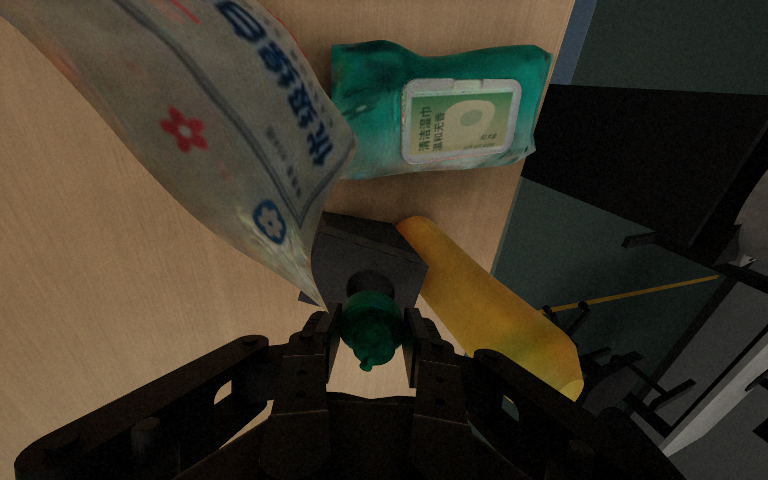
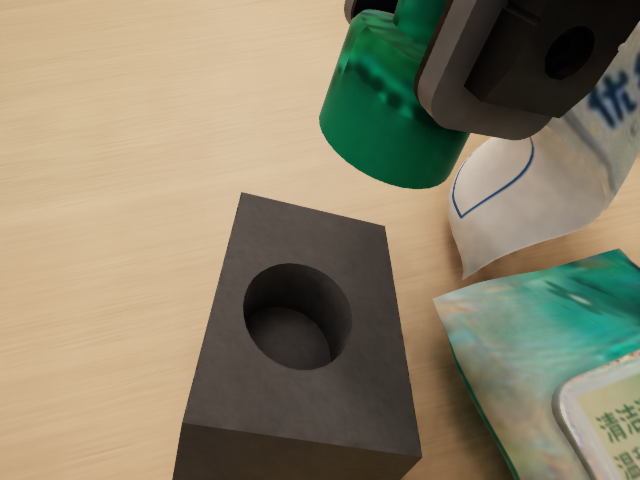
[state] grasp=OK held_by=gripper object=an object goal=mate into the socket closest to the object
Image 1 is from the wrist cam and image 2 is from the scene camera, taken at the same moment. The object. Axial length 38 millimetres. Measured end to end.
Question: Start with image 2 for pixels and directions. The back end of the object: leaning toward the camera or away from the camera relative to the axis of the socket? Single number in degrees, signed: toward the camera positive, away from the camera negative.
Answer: 0
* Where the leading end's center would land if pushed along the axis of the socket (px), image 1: x=371, y=285
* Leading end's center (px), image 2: x=386, y=140
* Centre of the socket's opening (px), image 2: x=299, y=311
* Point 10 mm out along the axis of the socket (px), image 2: x=308, y=287
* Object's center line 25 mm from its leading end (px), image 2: x=438, y=13
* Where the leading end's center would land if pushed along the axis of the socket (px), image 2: x=313, y=311
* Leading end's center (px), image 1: x=372, y=315

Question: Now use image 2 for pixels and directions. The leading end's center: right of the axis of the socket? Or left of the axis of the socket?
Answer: Right
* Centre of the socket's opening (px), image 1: x=370, y=290

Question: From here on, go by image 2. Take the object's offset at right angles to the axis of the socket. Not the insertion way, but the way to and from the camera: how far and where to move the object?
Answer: 1.7 mm closer to the camera

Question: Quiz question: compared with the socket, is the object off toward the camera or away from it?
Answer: Away from it

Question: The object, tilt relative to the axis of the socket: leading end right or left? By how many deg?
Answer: 0°

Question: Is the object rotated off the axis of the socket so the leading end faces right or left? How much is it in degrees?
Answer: 0°
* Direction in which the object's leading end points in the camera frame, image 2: [-0.27, 0.73, 0.62]
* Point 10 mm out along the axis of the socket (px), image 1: x=371, y=295
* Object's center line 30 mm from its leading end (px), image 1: x=373, y=341
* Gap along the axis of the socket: 56.9 mm
